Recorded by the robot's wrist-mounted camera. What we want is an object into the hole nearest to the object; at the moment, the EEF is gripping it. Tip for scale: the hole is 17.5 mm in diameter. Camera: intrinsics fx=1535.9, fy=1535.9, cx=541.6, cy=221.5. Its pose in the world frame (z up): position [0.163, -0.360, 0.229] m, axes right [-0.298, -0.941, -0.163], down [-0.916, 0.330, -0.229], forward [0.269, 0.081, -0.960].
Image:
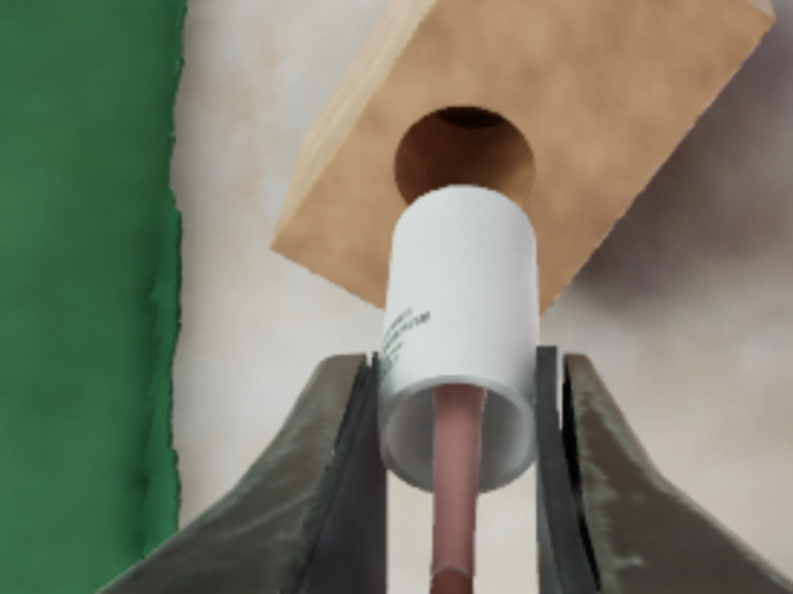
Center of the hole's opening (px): (464, 170)
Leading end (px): (464, 241)
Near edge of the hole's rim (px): (470, 106)
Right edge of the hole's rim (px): (535, 177)
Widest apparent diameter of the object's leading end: 142 px
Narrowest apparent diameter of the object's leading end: 115 px
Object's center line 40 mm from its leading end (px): (455, 507)
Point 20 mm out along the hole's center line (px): (456, 251)
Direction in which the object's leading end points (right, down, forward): [-0.02, -0.57, 0.82]
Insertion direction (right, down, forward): [0.00, -0.49, 0.87]
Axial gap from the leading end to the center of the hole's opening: 23.8 mm
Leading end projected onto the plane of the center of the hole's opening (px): (473, 144)

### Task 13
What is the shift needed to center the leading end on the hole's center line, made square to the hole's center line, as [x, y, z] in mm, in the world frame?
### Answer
[-2.0, 2.3, -2.1]

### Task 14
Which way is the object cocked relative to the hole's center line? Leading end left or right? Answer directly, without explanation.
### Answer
Left

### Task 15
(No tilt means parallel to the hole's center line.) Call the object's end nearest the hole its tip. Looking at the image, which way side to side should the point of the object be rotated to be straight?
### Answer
Right

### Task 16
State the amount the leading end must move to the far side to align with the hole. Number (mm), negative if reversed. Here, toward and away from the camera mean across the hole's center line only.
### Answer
+3.6

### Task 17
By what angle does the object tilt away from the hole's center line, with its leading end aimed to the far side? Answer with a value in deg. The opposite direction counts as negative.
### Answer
-6

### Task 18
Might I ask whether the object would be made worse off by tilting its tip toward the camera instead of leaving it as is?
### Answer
Yes

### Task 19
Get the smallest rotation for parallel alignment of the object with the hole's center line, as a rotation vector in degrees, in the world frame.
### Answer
[1, 6, 0]

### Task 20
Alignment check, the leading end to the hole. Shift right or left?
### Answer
Left

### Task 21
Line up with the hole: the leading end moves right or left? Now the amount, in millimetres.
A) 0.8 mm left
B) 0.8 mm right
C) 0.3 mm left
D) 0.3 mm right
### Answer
A
